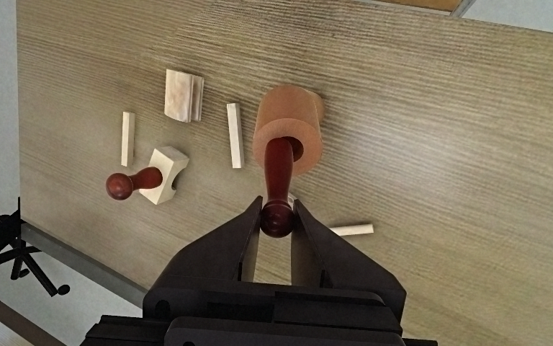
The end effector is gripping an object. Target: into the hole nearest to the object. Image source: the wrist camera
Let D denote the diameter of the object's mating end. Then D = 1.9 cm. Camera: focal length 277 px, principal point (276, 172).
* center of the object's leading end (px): (278, 148)
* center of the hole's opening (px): (287, 150)
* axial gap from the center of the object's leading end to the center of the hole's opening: 1 mm
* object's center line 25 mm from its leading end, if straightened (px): (277, 171)
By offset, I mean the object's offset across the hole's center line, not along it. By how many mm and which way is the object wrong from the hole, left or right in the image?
6 mm left
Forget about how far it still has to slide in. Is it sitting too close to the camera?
Yes
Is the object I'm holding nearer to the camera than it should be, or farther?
It's nearer than it should be.
